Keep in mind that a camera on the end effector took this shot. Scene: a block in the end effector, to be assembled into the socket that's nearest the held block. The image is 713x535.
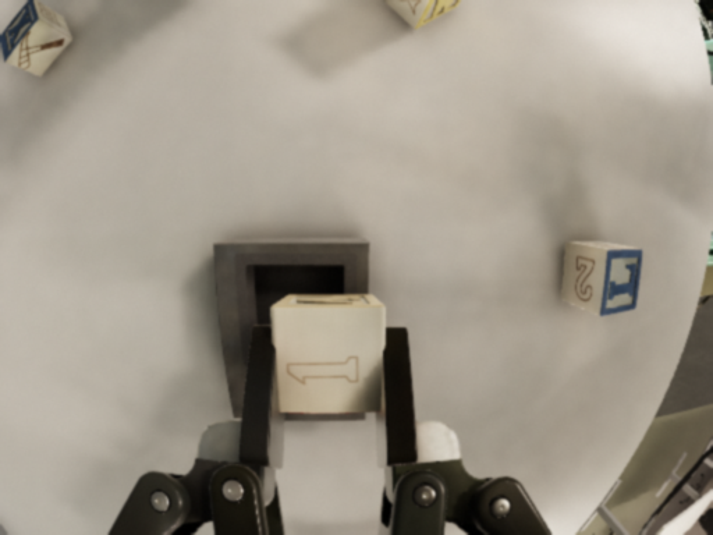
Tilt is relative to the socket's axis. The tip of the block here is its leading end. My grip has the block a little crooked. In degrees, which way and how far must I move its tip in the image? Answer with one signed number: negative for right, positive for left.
2.4°
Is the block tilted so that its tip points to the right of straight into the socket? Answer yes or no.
yes
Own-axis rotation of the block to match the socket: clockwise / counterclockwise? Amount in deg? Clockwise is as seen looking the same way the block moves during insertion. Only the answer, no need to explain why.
Clockwise, 0.5°
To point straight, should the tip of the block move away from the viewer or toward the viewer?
toward
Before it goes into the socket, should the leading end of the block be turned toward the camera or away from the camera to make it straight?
toward
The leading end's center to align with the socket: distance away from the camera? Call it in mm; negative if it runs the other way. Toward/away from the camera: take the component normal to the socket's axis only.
-5.0
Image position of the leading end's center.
(330, 337)
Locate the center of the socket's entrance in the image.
(296, 313)
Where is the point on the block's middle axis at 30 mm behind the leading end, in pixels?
(328, 363)
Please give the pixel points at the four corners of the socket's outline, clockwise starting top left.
(245, 264), (345, 264), (345, 358), (252, 357)
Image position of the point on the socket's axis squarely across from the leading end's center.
(294, 318)
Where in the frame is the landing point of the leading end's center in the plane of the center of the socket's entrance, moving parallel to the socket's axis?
(330, 331)
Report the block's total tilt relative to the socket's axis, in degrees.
8.9°
